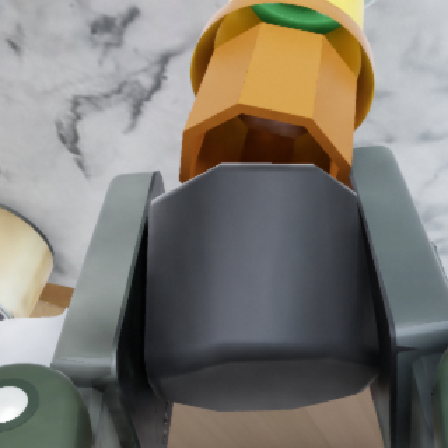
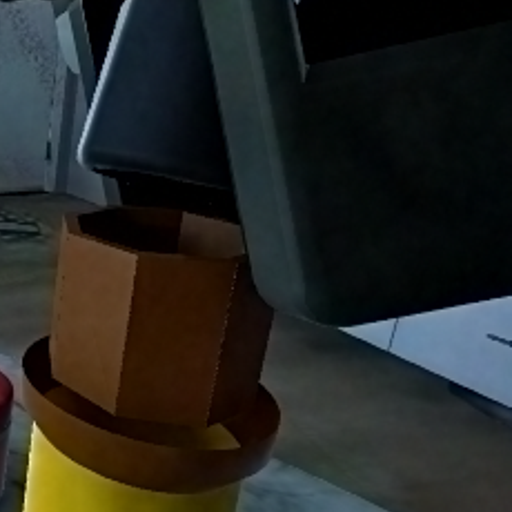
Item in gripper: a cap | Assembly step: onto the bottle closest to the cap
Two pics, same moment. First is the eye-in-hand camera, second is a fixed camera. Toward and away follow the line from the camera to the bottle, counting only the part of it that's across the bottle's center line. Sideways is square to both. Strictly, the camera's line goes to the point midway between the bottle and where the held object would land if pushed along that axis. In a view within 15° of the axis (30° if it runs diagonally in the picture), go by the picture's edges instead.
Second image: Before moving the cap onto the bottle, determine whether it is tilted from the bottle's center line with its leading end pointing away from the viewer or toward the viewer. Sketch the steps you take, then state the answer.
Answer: If it were straight, the cap would be seen about 78° from end-on
It's seen about 94° from end-on
Its tail end leans 94 - 78 = 16° away from the viewer, so its leading end points toward the viewer
Answer: Toward
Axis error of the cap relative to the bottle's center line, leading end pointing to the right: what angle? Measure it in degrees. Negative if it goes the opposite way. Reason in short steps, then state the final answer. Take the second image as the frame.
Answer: Leading end at [199, 194]
10 mm back along its center line: [229, 103]
If it were straight, that would be at [215, 101]
The difference has a component of 15.0 px to the right
At about 11.27 px/mm, that's 15.0 / 11.27 = 1.3 mm
Its tail end leans asin(1.3 / 10) = 7° that way, so its leading end points to the left
Answer: -7
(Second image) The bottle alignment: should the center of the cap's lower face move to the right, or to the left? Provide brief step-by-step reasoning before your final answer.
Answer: Leading end at [199, 194], bottle at [164, 229]
Gap along the axis ≈ 4.2 mm
Pushed straight on, it lands at [193, 230]
Its miss has a component of 28.5 px to the right
Scale that way ≈ 10.48 px/mm
Offset = 28.5 / 10.48 = 2.7 mm
Answer: Left
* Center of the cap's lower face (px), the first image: [256, 215]
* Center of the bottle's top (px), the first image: [261, 174]
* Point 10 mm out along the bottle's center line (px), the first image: [247, 235]
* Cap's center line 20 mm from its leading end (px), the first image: [265, 376]
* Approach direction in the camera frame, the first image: [0.21, -0.60, 0.77]
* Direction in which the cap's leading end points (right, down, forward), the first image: [-0.02, -0.77, 0.64]
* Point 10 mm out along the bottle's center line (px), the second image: [178, 140]
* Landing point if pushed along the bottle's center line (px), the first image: [261, 191]
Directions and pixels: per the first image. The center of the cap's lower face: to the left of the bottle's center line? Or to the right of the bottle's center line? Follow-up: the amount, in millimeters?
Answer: Right, 0.5 mm
